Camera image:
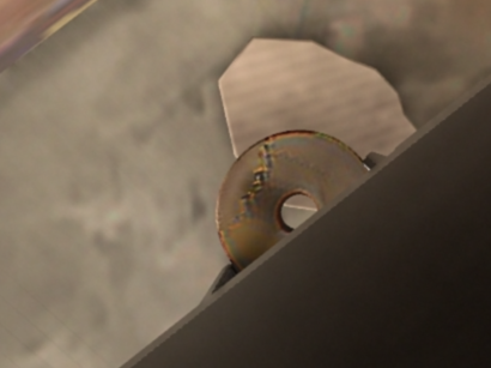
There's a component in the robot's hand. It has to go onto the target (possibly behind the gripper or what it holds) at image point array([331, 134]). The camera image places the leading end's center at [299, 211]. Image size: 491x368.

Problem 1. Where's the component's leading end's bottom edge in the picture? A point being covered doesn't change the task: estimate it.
[299, 292]
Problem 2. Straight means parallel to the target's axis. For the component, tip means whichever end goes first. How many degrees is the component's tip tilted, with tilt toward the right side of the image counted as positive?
7°
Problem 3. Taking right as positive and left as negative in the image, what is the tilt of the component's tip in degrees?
7°
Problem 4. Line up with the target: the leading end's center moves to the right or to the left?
Right
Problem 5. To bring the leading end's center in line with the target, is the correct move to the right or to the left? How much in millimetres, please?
Right, 24.0 mm
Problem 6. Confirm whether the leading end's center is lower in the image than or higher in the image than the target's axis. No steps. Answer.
Lower
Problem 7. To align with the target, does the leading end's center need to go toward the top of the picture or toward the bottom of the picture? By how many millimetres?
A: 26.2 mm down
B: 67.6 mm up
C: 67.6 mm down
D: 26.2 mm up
D
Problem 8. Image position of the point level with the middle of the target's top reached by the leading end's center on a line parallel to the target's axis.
[287, 185]
